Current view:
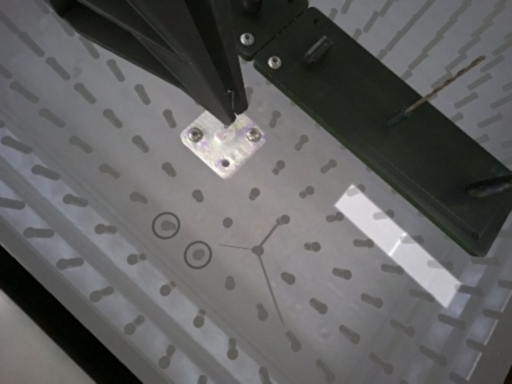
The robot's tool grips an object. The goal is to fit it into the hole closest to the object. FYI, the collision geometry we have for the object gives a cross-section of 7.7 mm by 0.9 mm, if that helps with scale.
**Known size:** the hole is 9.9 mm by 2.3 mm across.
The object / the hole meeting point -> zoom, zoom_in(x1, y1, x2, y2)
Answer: zoom_in(170, 80, 270, 180)
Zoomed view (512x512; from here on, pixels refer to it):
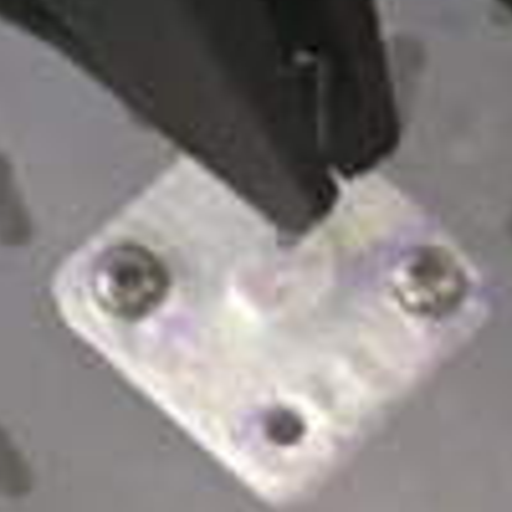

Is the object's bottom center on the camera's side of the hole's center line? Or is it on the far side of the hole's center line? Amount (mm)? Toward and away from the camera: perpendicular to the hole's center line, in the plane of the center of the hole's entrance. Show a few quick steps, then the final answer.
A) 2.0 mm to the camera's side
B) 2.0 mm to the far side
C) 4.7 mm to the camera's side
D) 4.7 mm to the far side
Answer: Bottom at [301, 238], hole at [279, 260]
Gap along the axis ≈ 1.9 mm
Pushed straight in, it lands at [301, 245]
Its miss has a component of 15.8 px away from the camera
Scale that way ≈ 7.99 px/mm
Offset = 15.8 / 7.99 = 2.0 mm
Answer: B

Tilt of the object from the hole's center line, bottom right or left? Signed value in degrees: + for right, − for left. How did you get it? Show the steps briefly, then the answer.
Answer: Bottom at [301, 238]
30 mm back along its center line: [303, 86]
If it were straight, that would be at [306, 82]
The difference has a component of 2.8 px left
At about 11.11 px/mm, that's 2.8 / 11.11 = 0.3 mm
Its upper end leans asin(0.3 / 30) = 1° that way, so its bottom points right
Answer: 1

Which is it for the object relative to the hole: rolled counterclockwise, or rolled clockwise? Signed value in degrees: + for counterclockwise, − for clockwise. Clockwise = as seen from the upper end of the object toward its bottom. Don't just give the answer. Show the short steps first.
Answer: Across its bottom, its midline runs from [282, 253] to [320, 223]
Matched to the hole, that would run from [284, 254] to [319, 221]
So it's rolled about 6° clockwise
Answer: -6

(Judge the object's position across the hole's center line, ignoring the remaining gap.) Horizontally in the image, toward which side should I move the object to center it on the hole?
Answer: The left.

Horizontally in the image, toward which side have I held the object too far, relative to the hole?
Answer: The right.

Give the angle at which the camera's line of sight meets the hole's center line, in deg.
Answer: 26°

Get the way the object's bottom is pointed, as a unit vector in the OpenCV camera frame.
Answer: [-0.11, 0.19, 0.98]

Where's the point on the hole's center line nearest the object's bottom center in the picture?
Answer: [279, 253]

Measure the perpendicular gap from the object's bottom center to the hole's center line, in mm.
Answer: 3.2 mm
